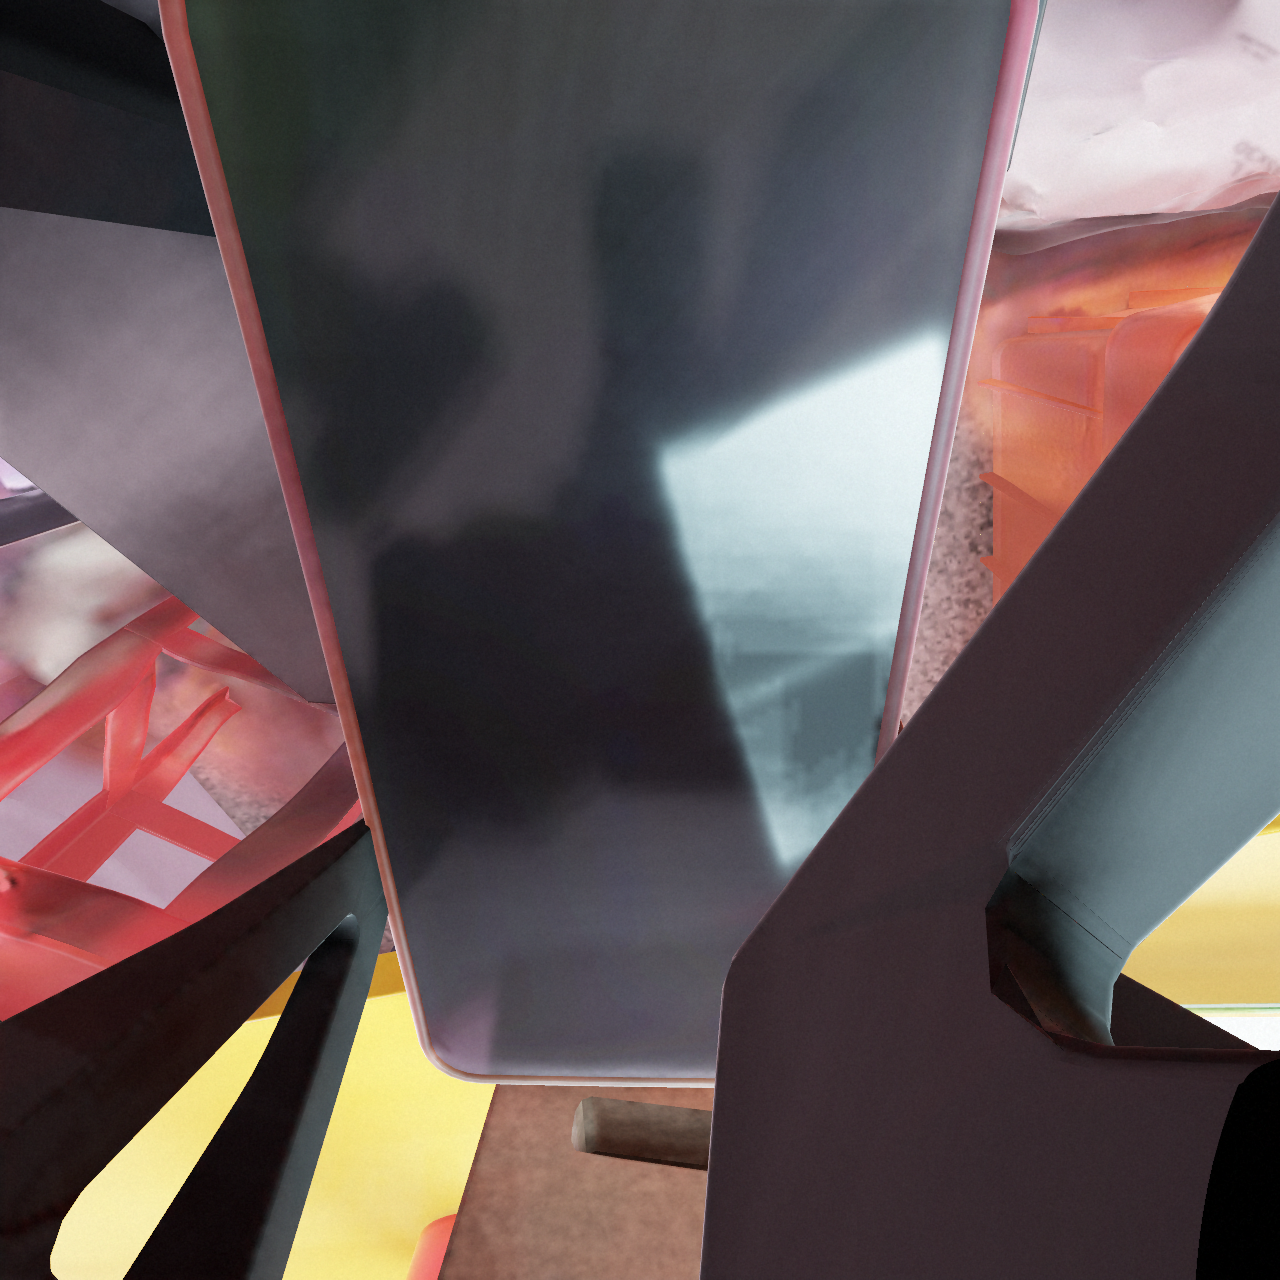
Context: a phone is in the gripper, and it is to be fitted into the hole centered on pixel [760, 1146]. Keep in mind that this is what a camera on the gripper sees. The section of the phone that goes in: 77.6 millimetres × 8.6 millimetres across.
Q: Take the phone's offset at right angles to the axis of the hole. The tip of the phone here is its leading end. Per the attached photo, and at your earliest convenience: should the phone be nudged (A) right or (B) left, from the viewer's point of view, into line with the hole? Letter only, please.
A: A
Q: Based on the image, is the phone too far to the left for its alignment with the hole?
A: Yes
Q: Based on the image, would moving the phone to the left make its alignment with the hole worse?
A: Yes
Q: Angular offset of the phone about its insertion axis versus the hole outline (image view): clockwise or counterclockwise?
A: counterclockwise
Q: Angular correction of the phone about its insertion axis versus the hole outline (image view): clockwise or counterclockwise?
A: clockwise
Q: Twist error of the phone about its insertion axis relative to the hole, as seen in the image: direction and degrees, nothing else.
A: counterclockwise 6°
